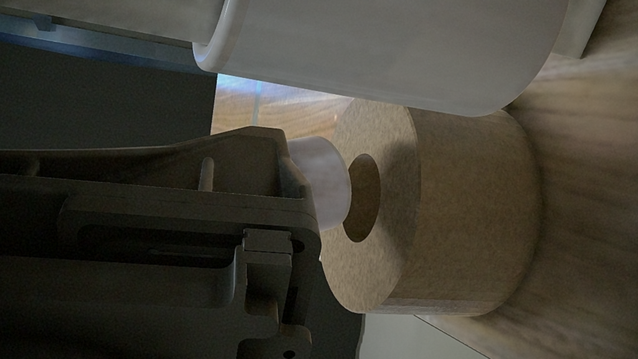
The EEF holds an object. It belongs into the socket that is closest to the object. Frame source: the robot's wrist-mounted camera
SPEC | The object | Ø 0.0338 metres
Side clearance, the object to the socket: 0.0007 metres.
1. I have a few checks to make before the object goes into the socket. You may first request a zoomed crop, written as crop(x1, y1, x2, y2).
crop(250, 90, 450, 290)
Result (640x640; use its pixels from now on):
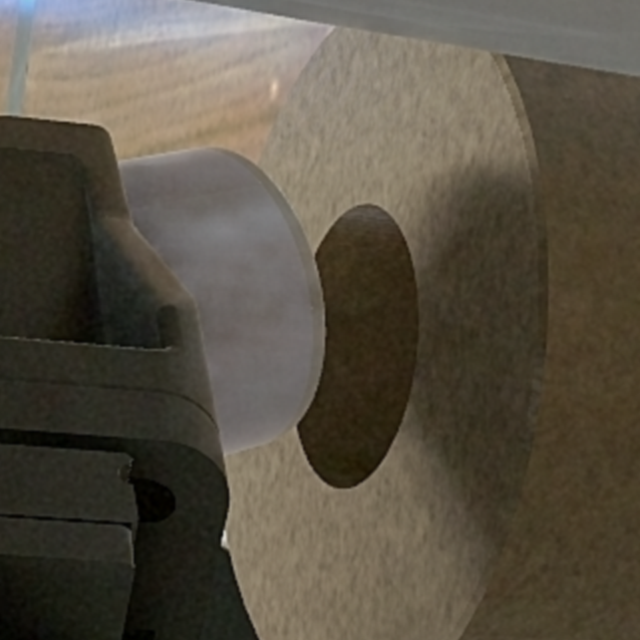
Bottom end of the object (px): (233, 295)
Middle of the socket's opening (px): (350, 345)
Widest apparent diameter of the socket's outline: 286 px
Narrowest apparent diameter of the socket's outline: 124 px
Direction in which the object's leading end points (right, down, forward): [0.81, -0.18, 0.56]
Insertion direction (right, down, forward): [0.92, 0.11, 0.37]
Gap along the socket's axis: 22.3 mm
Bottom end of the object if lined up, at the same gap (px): (181, 327)
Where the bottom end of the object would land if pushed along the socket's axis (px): (411, 315)

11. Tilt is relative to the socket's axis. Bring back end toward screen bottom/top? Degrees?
Toward screen top, 16.0°

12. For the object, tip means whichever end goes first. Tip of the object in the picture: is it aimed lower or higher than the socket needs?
higher

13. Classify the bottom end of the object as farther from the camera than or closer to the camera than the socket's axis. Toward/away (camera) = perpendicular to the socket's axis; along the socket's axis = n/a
Closer

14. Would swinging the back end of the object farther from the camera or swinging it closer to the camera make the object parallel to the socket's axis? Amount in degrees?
Farther, 13.8 deg

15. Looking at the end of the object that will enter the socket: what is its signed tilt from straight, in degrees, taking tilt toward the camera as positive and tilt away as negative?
-13.8°
